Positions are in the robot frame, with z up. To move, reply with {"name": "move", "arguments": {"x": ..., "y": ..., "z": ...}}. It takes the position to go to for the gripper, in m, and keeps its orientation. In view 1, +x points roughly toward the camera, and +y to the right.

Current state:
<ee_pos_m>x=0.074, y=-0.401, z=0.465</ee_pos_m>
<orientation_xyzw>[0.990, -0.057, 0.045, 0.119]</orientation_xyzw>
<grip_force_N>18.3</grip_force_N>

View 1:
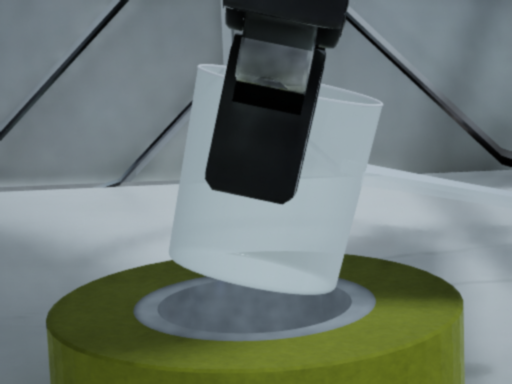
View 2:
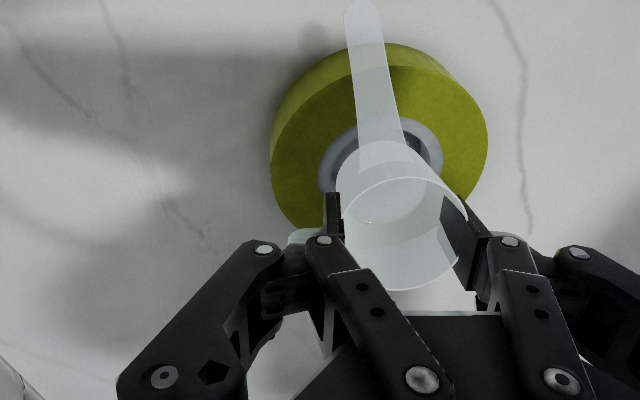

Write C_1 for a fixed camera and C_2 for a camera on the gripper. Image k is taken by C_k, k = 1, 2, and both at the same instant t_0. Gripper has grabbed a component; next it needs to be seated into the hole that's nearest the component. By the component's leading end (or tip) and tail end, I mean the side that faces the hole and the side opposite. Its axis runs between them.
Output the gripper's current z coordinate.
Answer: 0.465

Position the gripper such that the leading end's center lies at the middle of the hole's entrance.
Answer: {"name": "move", "arguments": {"x": 0.075, "y": -0.401, "z": 0.457}}
